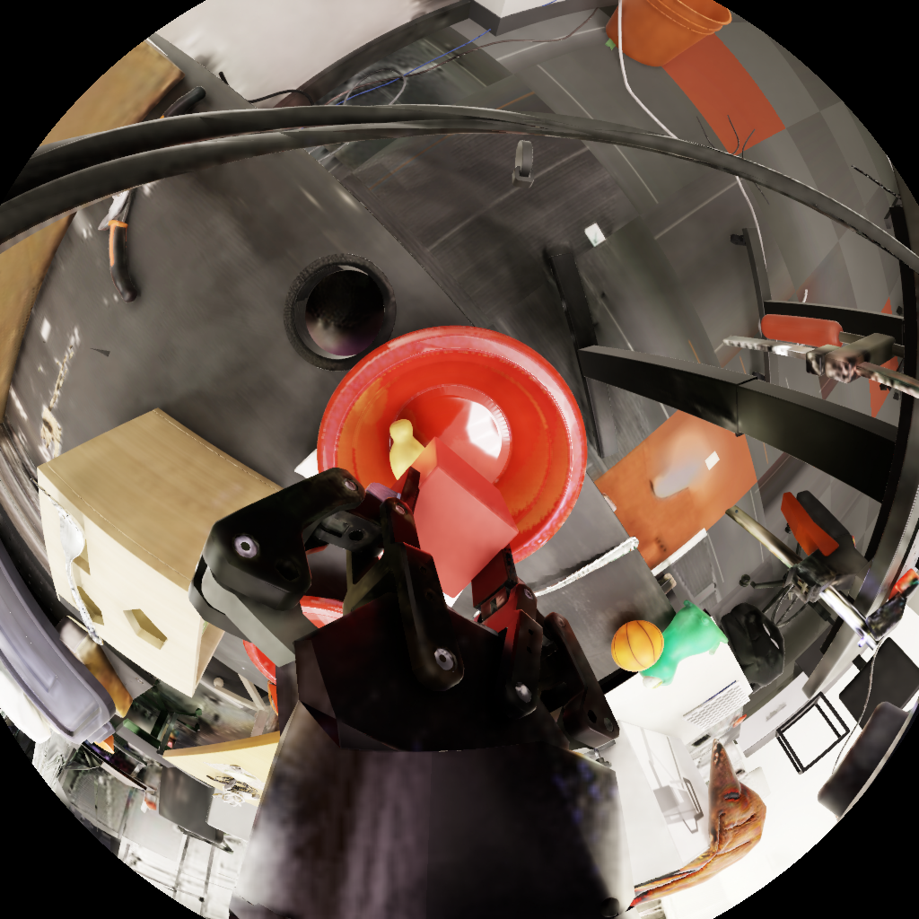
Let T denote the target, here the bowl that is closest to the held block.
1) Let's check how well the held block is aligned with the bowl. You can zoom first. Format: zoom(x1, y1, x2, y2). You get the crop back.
zoom(310, 290, 760, 740)
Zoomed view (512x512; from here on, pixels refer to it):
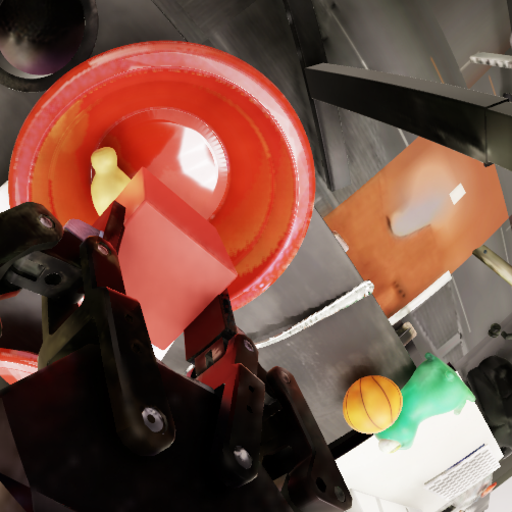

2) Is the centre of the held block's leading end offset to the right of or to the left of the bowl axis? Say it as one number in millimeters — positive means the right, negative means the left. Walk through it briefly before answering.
Leading end at [150, 233], bowl at [164, 209]
Gap along the axis ≈ 26.3 mm
Pushed straight in, it lands at [148, 211]
Its miss has a component of 15.6 px to the left
Scale that way ≈ 1.83 px/mm
Offset = 15.6 / 1.83 = 8.5 mm
Answer: -8.5

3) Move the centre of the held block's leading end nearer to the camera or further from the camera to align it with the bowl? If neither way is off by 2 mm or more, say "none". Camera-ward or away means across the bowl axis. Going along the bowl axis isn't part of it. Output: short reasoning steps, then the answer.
Leading end at [150, 233], bowl at [164, 209]
Gap along the axis ≈ 26.3 mm
Pushed straight in, it lands at [148, 211]
Its miss has a component of 0.7 px further from the camera
Scale that way ≈ 1.68 px/mm
Offset = 0.7 / 1.68 = 0.4 mm
Answer: none

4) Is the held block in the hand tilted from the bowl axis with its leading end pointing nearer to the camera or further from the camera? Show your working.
If it were straight, the held block would be seen about 27° from end-on
It's seen about 24° from end-on
Its tail end leans 27 - 24 = 3° nearer to the camera, so its leading end points further from the camera
Answer: Further

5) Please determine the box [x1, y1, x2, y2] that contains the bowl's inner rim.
[31, 71, 292, 316]

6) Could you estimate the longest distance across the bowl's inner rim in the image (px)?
263 px

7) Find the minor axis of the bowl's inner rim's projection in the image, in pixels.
243 px

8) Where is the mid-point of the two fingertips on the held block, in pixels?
[157, 254]

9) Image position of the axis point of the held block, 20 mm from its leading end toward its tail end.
[151, 252]

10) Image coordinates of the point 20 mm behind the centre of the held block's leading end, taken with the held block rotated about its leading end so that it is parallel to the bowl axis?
[151, 253]

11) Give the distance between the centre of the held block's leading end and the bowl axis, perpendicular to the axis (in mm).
8.5 mm
